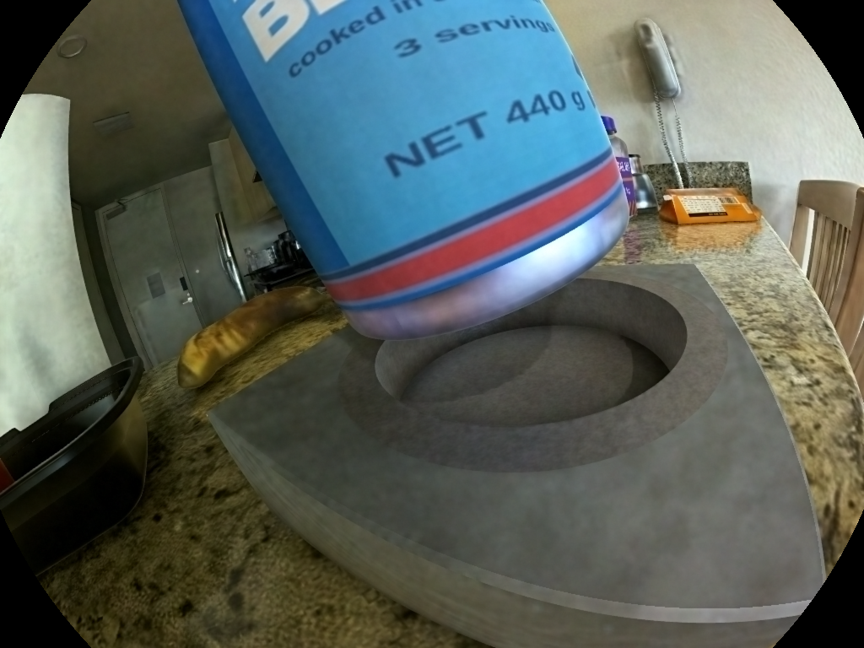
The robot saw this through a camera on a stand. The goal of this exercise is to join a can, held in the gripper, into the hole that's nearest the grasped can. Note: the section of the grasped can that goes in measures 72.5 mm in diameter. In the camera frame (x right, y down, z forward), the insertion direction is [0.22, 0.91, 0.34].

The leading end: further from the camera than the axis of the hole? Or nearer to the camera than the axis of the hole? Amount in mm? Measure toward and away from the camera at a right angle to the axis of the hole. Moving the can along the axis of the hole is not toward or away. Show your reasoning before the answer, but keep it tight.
Leading end at (483, 251), hole at (527, 322)
Gap along the axis ≈ 17.4 mm
Pushed straight in, it lands at (495, 316)
Its miss has a component of 10.4 px further from the camera
Scale that way ≈ 1.48 px/mm
Offset = 10.4 / 1.48 = 7.0 mm
So: Further, 7.0 mm

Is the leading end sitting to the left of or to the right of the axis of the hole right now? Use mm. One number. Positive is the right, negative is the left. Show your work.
Leading end at (483, 251), hole at (527, 322)
Gap along the axis ≈ 17.4 mm
Pushed straight in, it lands at (495, 316)
Its miss has a component of 31.4 px to the left
Scale that way ≈ 3.98 px/mm
Offset = 31.4 / 3.98 = 7.9 mm
So: -7.9

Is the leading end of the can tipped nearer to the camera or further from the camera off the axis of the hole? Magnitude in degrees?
Further, 9°

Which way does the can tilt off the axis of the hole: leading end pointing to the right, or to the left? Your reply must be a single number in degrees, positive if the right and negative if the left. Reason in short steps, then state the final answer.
Leading end at (483, 251)
50 mm back along its center line: (390, 67)
If it were straight, that would be at (437, 61)
The difference has a component of 43.6 px to the left
At about 4.24 px/mm, that's 43.6 / 4.24 = 10.3 mm
Its tail end leans asin(10.3 / 50) = 12° that way, so its leading end points to the right
So: 12

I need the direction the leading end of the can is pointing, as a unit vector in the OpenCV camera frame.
[0.44, 0.80, 0.41]
